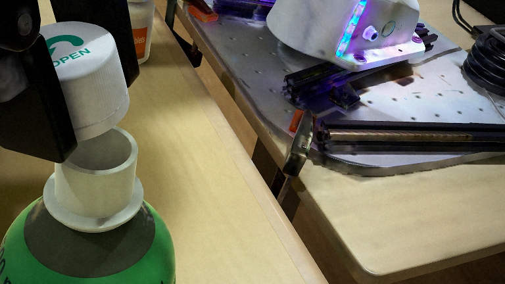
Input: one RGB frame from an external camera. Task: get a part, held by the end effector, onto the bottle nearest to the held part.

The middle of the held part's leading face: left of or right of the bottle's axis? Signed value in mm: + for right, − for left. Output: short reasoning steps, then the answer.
Bottom at (77, 107), bottle at (97, 146)
Gap along the axis ≈ 14.3 mm
Pushed straight on, it lands at (76, 144)
Its miss has a component of 21.1 px left
Scale that way ≈ 3.34 px/mm
Offset = 21.1 / 3.34 = 6.3 mm
So: -6.3
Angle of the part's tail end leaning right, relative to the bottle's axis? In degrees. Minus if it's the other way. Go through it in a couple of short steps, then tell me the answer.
Bottom at (77, 107)
20 mm back along its center line: (60, 50)
If it were straight, that would be at (78, 49)
The difference has a component of 18.5 px left
At about 3.89 px/mm, that's 18.5 / 3.89 = 4.8 mm
Its tail end leans asin(4.8 / 20) = 14° that way, so its bottom points right
So: -14
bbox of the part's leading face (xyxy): [23, 76, 129, 143]
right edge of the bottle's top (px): (138, 148)
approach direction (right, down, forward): [-0.22, 0.76, 0.62]
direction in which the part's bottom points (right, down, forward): [0.01, 0.73, 0.69]
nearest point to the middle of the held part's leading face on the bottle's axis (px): (99, 110)
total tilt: 14°
